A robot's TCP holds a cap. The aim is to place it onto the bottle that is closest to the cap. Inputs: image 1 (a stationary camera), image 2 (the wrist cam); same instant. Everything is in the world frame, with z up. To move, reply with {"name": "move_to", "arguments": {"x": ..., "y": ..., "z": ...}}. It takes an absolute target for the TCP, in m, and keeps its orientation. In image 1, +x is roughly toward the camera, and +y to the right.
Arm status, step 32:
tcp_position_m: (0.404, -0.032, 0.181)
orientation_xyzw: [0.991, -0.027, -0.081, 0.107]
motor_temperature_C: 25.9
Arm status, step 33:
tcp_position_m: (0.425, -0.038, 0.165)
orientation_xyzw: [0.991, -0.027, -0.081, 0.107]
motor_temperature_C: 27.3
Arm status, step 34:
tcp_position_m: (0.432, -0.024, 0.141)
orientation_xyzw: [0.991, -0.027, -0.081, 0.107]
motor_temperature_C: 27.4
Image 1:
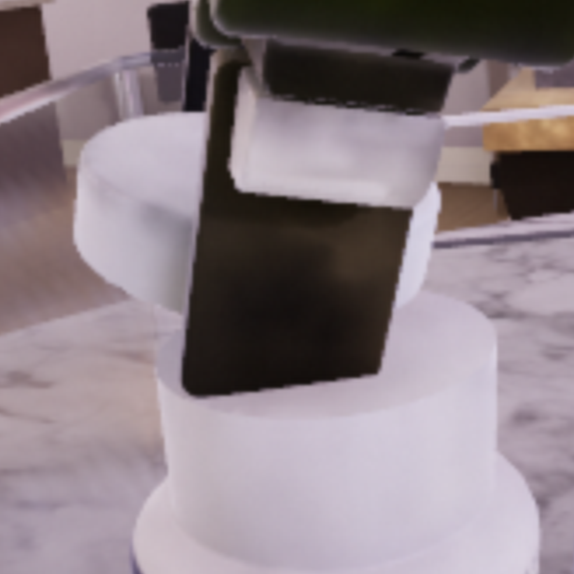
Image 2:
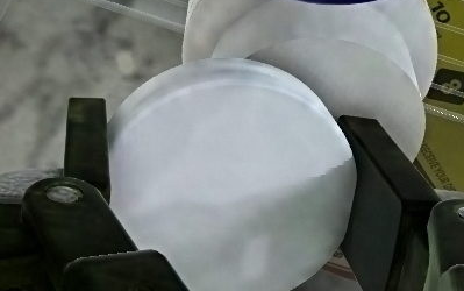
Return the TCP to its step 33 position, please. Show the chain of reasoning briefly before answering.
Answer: Now at (0.432, -0.024, 0.141)
Move by (-0.007, -0.014, 0.024)
x: 0.432 - 0.007 = 0.425
y: -0.024 - 0.014 = -0.038
z: 0.141 + 0.024 = 0.165
Answer: {"name": "move_to", "arguments": {"x": 0.425, "y": -0.038, "z": 0.165}}
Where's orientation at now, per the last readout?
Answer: [0.991, -0.027, -0.081, 0.107]
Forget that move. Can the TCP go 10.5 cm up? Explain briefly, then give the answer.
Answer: Now at (0.432, -0.024, 0.141)
Move by (0.000, 0.000, 0.105)
x: 0.432 + 0.000 = 0.432
y: -0.024 + 0.000 = -0.024
z: 0.141 + 0.105 = 0.246
Answer: {"name": "move_to", "arguments": {"x": 0.432, "y": -0.024, "z": 0.246}}
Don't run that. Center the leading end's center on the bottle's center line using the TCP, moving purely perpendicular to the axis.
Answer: {"name": "move_to", "arguments": {"x": 0.449, "y": -0.018, "z": 0.141}}
